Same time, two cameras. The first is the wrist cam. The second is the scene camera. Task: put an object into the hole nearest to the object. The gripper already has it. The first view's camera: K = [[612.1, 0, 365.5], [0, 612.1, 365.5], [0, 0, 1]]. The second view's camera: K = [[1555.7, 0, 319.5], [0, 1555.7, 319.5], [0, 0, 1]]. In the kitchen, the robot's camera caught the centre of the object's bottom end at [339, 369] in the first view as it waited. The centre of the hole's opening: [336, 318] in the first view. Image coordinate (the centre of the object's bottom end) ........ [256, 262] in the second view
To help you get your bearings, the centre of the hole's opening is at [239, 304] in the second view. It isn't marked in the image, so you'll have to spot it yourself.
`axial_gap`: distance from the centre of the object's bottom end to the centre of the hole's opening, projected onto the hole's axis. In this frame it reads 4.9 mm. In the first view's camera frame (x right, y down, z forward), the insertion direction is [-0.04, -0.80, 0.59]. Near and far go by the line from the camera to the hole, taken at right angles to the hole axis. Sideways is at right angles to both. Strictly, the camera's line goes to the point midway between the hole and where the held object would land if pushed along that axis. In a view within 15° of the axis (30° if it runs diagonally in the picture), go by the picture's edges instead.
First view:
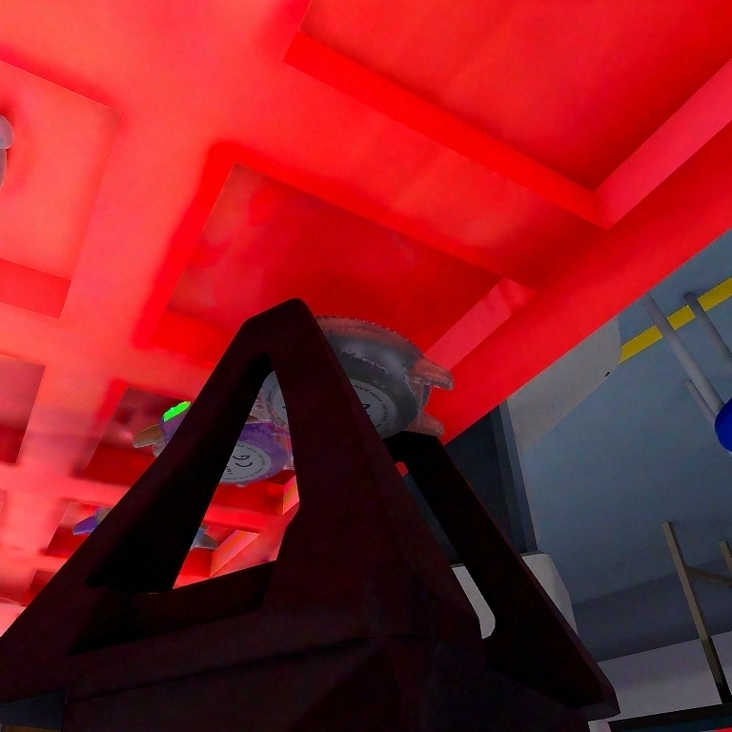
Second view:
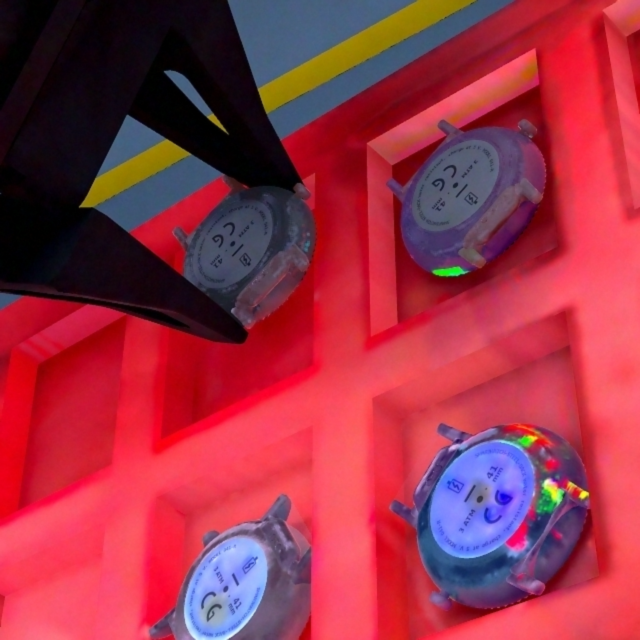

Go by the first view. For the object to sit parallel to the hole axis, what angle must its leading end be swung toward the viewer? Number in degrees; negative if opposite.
-2
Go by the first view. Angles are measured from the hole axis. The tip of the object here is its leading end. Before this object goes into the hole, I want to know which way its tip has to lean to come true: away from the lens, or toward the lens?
Away from the lens
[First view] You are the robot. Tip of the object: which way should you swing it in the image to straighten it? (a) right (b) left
b
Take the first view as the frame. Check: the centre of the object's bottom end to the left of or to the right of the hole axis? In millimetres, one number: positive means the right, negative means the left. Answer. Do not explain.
0.5
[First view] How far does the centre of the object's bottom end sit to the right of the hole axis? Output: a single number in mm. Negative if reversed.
0.5
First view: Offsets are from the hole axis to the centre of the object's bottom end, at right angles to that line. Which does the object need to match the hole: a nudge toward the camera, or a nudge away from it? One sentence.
It needs a nudge toward the camera.
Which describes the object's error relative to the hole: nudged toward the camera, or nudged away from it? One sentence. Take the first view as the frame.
It's nudged away from the camera.
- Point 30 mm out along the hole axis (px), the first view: [337, 436]
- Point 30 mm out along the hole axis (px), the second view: [163, 250]
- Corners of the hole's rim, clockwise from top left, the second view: [175, 253], [316, 171], [314, 365], [159, 442]
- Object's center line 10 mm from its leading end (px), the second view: [234, 245]
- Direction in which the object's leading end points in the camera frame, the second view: [0.58, 0.45, 0.68]
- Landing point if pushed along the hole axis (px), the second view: [268, 271]
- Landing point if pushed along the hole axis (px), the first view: [339, 352]
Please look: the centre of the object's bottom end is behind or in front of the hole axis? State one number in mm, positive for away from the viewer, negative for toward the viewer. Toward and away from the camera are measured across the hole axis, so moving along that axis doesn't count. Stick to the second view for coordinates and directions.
-2.0
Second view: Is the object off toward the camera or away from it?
toward
